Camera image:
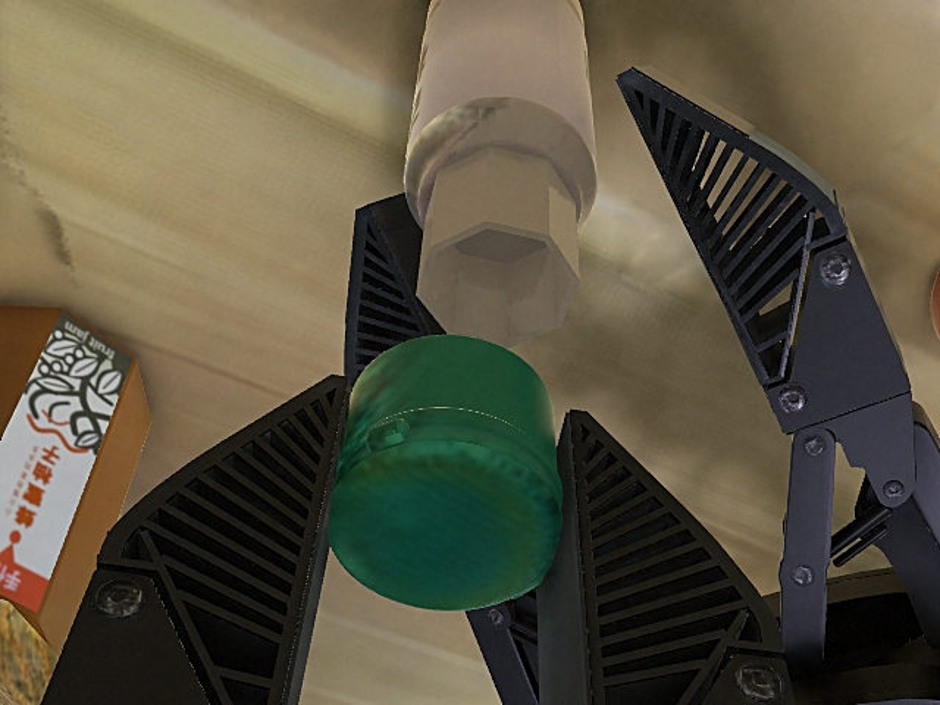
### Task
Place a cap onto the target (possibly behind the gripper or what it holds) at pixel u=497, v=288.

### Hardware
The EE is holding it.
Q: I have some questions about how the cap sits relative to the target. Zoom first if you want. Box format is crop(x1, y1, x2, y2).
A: crop(190, 180, 700, 690)
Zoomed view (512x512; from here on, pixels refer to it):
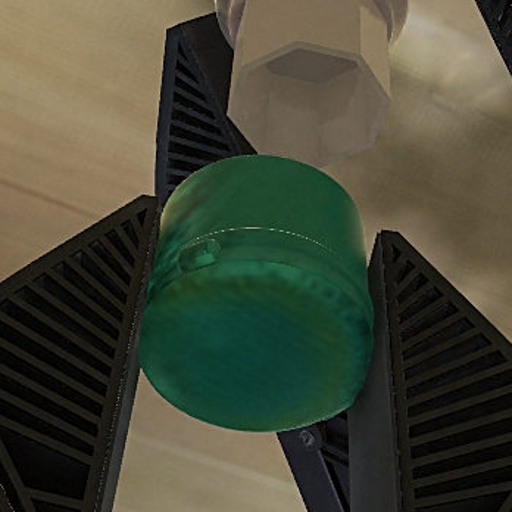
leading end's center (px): (262, 238)
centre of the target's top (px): (308, 108)
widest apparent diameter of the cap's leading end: 206 px
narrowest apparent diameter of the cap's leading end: 160 px
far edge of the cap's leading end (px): (259, 314)
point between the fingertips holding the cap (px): (258, 279)
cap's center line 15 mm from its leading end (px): (258, 302)
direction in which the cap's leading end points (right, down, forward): [0.03, -0.59, 0.81]
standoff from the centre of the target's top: 22 mm
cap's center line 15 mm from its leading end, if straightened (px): (257, 310)

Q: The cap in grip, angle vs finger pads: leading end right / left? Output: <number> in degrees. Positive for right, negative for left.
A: 0

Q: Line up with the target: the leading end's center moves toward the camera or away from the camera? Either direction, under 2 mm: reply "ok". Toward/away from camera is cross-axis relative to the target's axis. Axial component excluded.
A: toward

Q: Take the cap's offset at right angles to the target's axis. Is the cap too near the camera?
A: No

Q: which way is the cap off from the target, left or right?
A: left

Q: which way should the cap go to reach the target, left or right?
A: right

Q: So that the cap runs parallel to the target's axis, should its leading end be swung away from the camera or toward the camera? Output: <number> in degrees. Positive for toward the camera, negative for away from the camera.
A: 6

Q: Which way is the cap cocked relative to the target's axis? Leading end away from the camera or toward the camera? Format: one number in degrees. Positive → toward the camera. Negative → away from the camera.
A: -6
